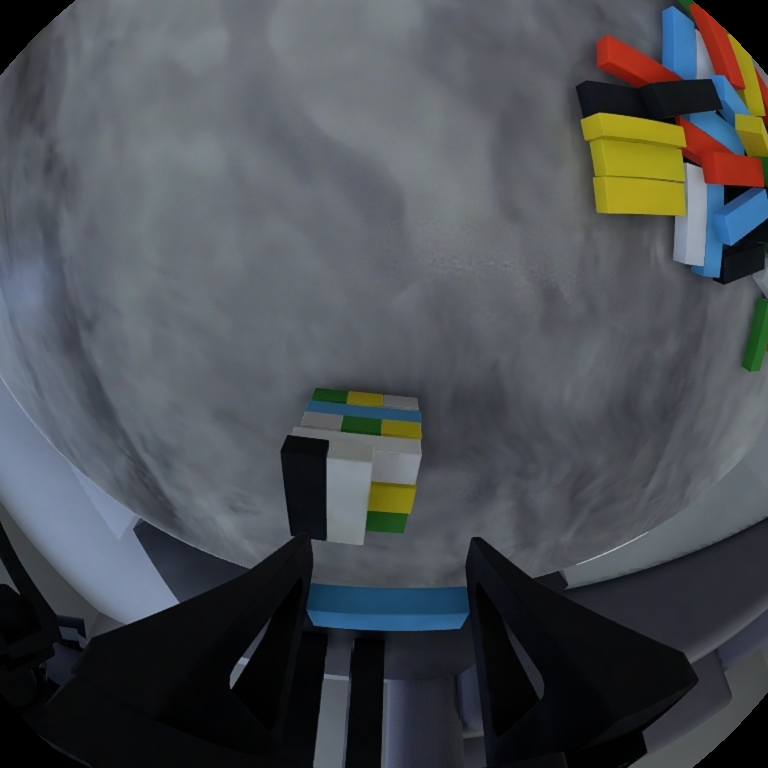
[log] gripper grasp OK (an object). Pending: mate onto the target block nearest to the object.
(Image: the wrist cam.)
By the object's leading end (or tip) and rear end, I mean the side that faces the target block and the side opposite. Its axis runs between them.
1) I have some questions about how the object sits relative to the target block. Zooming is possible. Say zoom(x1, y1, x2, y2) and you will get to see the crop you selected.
zoom(290, 450, 520, 680)
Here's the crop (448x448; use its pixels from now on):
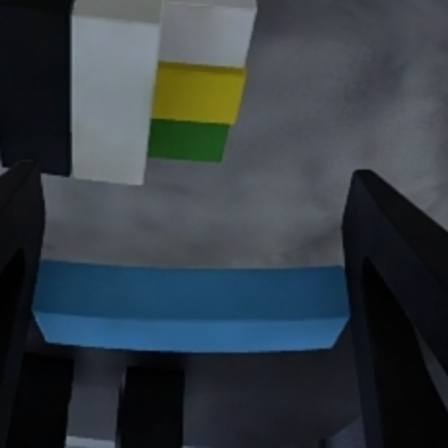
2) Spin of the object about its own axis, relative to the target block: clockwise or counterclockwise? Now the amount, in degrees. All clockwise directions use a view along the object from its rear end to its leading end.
4° counterclockwise
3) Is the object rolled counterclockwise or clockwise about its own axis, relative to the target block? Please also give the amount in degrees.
4° counterclockwise
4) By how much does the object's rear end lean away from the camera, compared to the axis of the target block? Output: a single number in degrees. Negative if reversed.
1
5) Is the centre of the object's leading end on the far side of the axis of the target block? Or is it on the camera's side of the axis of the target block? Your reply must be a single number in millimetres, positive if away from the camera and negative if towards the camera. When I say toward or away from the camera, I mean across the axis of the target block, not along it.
2.0
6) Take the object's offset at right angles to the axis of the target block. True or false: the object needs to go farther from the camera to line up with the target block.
False
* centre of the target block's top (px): (196, 98)
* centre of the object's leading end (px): (191, 286)
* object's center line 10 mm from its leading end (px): (190, 337)
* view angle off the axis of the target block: 48°
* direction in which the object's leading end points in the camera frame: [0.02, -0.49, 0.87]
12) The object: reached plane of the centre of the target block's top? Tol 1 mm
no
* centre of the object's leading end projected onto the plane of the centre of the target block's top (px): (194, 104)
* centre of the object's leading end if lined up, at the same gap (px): (193, 281)
